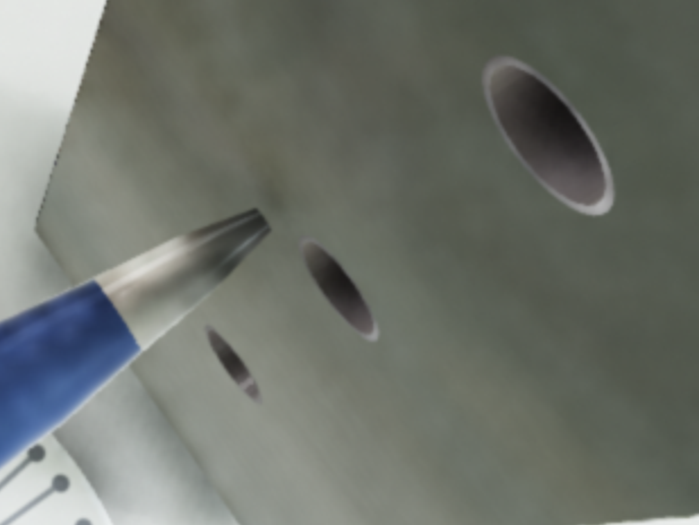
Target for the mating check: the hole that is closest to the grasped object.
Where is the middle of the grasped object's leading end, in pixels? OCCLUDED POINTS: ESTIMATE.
[263, 219]

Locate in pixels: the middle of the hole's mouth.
[337, 288]

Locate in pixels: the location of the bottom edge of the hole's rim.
[370, 334]

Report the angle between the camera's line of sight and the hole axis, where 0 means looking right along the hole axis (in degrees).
74.7 deg

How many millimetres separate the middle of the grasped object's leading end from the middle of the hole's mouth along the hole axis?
1.4 mm

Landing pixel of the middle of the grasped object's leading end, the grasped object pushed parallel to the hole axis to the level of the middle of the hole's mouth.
[276, 210]

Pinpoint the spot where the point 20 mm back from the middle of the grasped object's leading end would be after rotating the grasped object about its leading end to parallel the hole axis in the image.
[72, 348]

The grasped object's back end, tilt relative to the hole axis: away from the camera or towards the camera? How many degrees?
away, 6.9 deg

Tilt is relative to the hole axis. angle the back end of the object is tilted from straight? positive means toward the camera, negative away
-6.9°

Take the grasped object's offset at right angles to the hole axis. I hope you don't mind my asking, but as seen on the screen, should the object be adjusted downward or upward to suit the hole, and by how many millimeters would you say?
Downward, 8.3 mm

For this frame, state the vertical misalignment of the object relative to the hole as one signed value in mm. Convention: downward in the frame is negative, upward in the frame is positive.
+8.3 mm

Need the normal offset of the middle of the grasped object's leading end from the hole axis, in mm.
8.5 mm
